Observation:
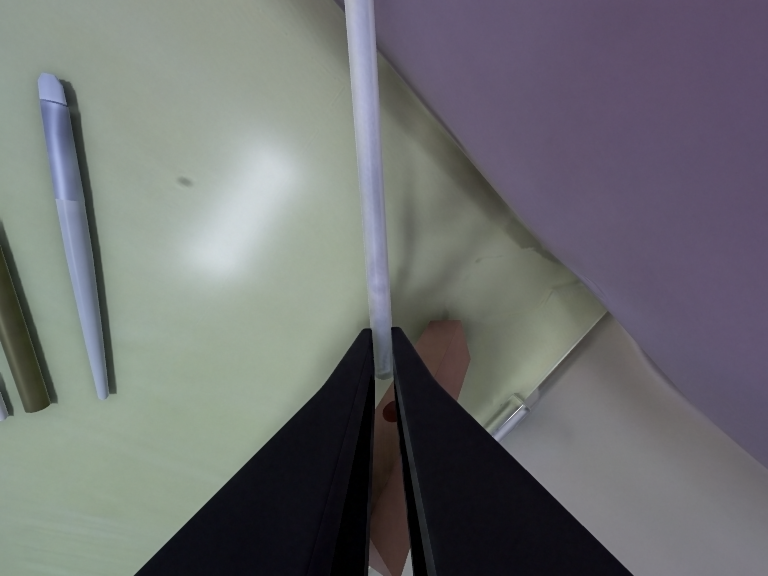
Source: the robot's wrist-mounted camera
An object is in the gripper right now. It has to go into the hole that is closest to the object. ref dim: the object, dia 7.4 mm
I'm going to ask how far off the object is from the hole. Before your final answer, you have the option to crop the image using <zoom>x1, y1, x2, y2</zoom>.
<zoom>310, 290, 510, 490</zoom>
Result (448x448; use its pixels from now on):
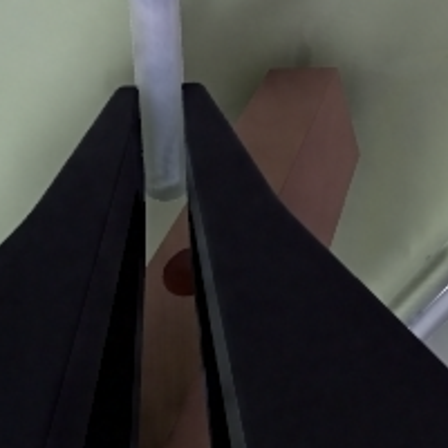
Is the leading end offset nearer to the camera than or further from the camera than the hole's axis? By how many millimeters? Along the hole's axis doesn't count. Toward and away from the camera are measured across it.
4 mm nearer
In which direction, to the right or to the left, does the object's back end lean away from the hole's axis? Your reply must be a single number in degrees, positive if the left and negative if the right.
-16
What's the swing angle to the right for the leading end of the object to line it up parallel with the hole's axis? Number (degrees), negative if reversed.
16
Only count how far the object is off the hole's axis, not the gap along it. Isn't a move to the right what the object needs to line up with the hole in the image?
No
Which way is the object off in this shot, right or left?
It's off to the right.
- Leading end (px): [167, 192]
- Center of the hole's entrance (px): [191, 270]
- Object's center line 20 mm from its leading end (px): [159, 78]
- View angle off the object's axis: 56 deg
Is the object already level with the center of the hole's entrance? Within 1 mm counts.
No
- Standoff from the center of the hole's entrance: 20 mm
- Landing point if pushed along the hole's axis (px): [203, 283]
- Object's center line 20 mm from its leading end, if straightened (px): [125, 89]
